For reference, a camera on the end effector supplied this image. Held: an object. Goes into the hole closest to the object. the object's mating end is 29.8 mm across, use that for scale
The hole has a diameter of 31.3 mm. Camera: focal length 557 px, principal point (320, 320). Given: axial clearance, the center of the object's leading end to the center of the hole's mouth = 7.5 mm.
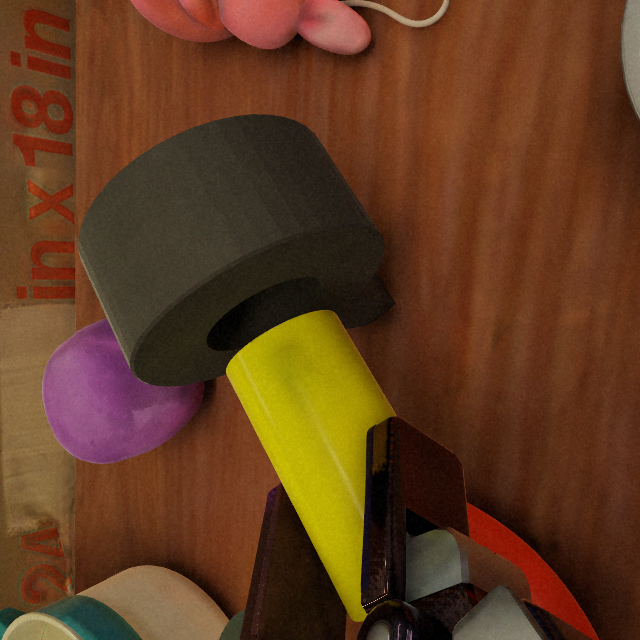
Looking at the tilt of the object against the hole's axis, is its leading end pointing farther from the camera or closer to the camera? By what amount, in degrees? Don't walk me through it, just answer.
0 deg

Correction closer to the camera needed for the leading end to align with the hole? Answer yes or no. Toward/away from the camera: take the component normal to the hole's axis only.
Yes

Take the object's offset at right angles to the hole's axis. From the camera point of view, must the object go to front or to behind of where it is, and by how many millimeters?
To front, 1.7 mm
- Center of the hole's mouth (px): (266, 315)
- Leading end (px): (282, 343)
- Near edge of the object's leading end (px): (272, 327)
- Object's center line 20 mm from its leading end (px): (322, 417)
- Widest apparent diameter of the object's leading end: 125 px
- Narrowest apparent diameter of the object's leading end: 35 px
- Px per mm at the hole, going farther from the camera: 1.4
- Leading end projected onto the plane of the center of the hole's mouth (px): (267, 317)
